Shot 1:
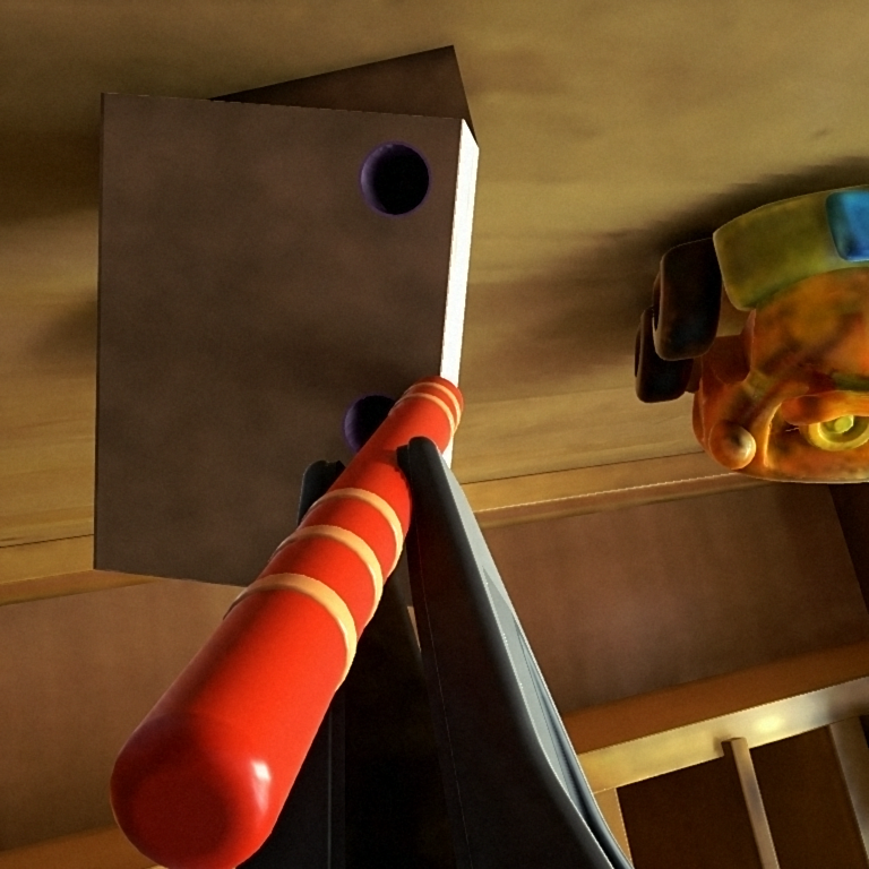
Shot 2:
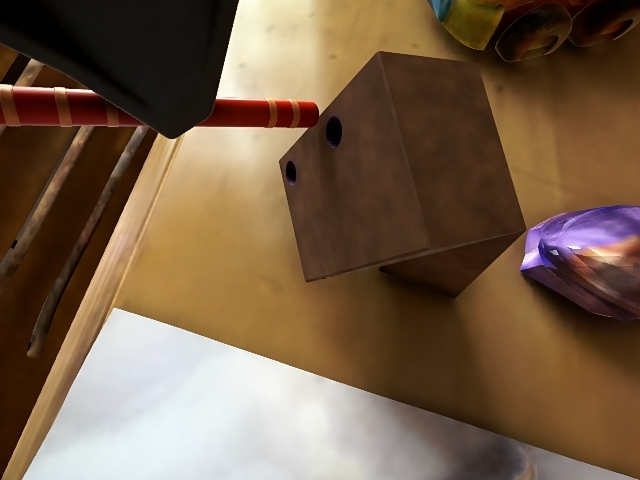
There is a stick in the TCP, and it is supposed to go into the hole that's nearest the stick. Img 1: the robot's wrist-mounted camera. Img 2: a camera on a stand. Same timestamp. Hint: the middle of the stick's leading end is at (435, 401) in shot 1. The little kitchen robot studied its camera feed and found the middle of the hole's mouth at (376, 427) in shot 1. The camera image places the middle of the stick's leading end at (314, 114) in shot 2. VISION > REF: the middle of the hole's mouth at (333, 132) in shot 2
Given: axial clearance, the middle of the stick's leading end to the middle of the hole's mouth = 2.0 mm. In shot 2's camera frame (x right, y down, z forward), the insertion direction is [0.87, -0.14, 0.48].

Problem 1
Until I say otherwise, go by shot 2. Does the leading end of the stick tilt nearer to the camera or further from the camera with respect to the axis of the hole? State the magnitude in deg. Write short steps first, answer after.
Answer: If it were straight, the stick would be seen about 61° from end-on
It's seen about 58° from end-on
Its back end leans 61 - 58 = 3° nearer to the camera, so its leading end points further from the camera
Final answer: further, 3 degrees
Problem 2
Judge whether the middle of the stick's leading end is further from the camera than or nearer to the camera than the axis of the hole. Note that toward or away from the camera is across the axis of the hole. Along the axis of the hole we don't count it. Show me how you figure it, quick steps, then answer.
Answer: Shot 2: leading end at (314, 114), hole at (333, 132)
Shot 1: leading end at (435, 401), hole at (376, 427)
Let g be the gap along the axis, d the offset away from shot 2's camera, and s the offset downward in shot 2
s ≈ -4.7 mm
In shot 2 it looks 5.5 mm out along the axis: 0.85 g + 0.53 d + 0.01 s = 5.5
In shot 1 it looks -7.4 mm out along the axis: 0.24 g - 0.96 d + 0.16 s = -7.4
Solving: g = 1.9 mm, d = 7.4 mm
Final answer: further
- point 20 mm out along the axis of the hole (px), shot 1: (347, 459)
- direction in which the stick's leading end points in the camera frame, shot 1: [0.12, -0.23, 0.97]
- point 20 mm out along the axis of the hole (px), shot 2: (266, 132)
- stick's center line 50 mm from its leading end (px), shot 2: (120, 109)
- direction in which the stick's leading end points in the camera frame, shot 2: [0.84, -0.15, 0.52]
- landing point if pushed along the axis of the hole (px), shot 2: (320, 114)
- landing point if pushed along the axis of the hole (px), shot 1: (437, 399)
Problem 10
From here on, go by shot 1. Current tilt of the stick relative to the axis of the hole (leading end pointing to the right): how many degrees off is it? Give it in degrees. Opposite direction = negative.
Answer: 1
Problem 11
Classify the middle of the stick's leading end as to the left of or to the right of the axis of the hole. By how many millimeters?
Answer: right, 7.9 mm
